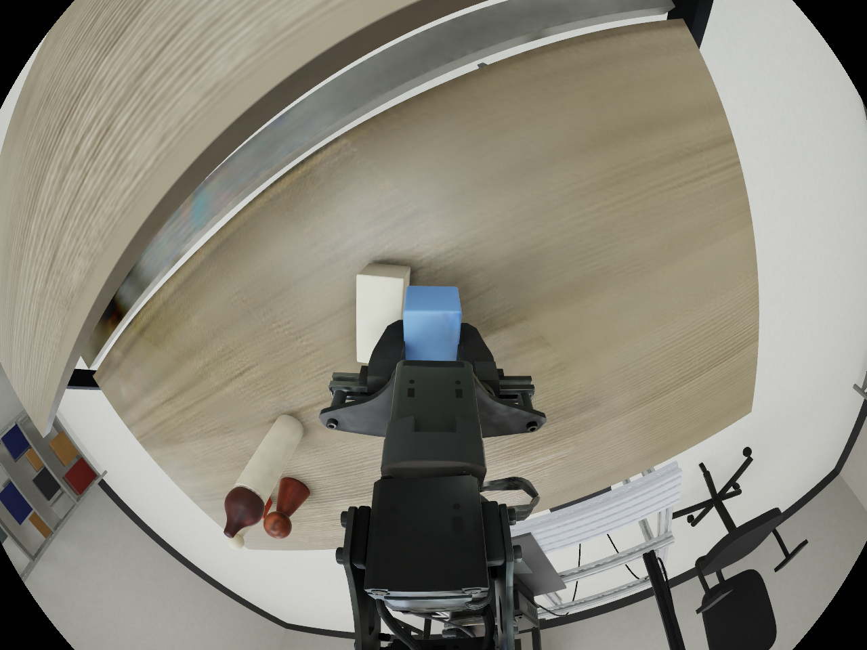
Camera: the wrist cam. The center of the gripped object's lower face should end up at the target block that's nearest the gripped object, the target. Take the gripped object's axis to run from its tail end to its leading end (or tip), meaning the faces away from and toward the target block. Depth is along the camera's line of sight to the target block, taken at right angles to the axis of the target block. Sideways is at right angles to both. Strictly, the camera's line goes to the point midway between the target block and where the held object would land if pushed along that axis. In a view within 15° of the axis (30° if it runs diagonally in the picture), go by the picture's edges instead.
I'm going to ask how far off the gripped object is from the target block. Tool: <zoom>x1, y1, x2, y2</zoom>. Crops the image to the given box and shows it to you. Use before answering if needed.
<zoom>350, 200, 580, 430</zoom>
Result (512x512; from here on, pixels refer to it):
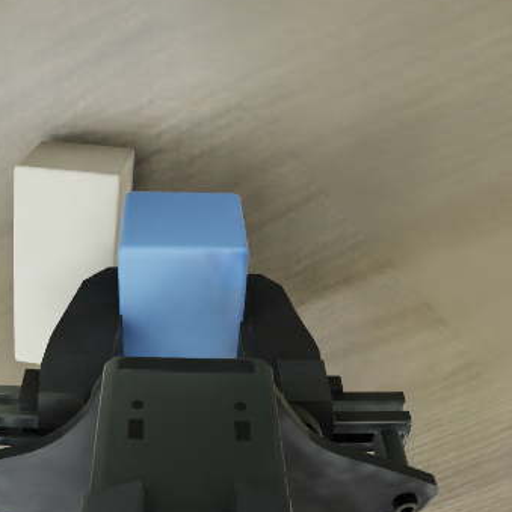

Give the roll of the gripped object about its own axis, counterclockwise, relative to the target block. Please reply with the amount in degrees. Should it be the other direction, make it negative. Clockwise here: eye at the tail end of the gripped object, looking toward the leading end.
4

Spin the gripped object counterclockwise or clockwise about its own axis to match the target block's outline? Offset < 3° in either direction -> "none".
clockwise

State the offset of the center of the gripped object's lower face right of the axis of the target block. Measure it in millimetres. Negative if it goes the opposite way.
32

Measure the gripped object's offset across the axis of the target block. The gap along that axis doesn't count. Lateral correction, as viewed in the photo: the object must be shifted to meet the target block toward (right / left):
Left

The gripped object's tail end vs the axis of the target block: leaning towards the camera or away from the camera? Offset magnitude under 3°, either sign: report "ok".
away

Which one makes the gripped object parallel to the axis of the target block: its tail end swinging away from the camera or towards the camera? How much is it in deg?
towards, 7°

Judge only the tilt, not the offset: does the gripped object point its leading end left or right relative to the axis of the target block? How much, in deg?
left, 8°

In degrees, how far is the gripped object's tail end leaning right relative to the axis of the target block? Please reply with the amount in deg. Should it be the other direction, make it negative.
8

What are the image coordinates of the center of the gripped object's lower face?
(180, 291)

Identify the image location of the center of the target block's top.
(62, 275)

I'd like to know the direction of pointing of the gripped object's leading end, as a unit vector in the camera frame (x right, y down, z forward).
[-0.01, -0.55, 0.83]

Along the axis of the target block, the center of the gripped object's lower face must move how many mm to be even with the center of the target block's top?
7 mm

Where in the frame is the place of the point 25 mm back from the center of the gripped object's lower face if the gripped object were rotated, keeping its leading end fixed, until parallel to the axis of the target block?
(172, 335)

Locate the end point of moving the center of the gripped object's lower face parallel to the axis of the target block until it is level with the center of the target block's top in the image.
(182, 281)
